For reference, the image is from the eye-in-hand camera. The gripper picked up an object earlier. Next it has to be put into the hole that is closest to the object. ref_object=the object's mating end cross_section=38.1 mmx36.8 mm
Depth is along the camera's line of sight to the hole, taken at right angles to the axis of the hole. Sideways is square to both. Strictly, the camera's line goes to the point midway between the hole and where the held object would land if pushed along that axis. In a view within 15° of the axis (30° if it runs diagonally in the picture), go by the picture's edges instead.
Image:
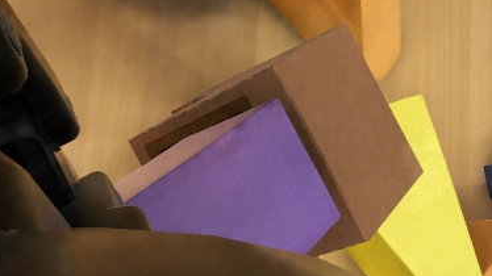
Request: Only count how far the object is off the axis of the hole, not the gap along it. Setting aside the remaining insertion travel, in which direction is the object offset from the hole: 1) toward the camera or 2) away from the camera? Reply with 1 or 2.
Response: 1
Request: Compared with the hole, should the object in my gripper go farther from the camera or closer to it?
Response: It should go farther from the camera.
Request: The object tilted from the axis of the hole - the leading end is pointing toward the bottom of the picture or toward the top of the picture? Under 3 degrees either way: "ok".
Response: ok
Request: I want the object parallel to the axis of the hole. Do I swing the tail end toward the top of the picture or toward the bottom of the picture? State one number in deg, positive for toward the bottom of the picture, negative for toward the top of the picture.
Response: -0.4
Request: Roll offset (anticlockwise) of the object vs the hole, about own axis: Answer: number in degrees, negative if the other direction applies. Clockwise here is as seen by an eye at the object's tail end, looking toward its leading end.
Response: -1.1
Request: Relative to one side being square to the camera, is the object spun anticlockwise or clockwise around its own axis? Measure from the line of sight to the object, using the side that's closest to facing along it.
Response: Clockwise
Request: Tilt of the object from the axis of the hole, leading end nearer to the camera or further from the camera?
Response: Nearer
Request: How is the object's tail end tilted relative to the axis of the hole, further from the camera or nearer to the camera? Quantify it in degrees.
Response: 4.2 degrees further
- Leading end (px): (259,175)
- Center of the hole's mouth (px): (225,184)
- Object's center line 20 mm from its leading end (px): (220,207)
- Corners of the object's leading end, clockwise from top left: (184,137), (278,95), (342,216), (243,244)
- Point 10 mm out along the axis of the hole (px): (208,197)
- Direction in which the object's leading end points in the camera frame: [0.55, -0.38, 0.74]
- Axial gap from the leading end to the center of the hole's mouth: 14.8 mm
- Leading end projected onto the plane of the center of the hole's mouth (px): (283,155)
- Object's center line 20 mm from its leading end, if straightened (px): (223,204)
